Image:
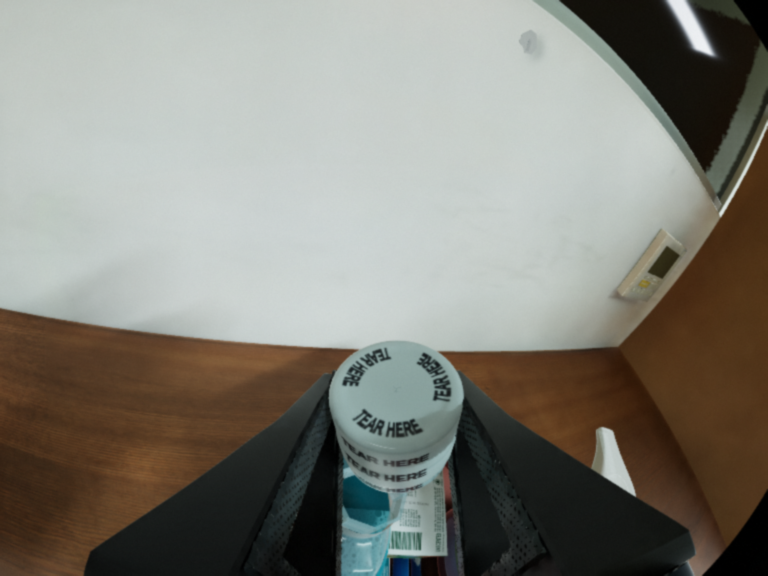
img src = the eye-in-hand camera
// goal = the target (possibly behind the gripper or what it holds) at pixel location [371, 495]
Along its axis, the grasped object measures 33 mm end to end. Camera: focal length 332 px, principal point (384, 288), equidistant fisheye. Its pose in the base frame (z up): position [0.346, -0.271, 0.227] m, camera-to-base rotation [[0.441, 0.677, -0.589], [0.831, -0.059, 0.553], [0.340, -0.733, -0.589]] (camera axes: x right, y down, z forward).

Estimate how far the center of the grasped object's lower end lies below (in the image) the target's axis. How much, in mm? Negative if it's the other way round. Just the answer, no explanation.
-10.3
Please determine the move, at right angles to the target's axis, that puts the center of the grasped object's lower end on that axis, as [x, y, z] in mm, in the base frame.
[8.9, -5.1, 0.0]
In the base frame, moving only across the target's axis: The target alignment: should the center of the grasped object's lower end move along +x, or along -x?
+x
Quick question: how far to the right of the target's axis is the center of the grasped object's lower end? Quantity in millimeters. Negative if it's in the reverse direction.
0.3
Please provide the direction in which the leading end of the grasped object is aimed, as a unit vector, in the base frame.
[0.17, 0.33, -0.93]
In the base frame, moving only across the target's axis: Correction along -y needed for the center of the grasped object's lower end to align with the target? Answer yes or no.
Yes
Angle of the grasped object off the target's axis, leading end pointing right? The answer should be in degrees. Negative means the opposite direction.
22
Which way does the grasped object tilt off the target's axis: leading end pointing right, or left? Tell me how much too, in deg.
Right, 22°
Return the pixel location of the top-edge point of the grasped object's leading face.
(395, 401)
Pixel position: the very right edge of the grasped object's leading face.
(448, 442)
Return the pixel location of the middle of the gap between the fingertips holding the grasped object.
(394, 385)
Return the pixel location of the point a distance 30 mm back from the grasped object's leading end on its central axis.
(396, 394)
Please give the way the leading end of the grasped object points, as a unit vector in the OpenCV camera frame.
[0.04, 0.77, 0.63]
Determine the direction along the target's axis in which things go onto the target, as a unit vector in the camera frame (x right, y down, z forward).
[-0.34, 0.73, 0.59]
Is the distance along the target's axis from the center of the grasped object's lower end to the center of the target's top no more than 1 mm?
No
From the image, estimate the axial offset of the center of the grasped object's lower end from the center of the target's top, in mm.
22.7 mm
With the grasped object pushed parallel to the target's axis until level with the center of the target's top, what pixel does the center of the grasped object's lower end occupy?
(373, 468)
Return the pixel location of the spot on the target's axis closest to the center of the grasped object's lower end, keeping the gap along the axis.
(396, 476)
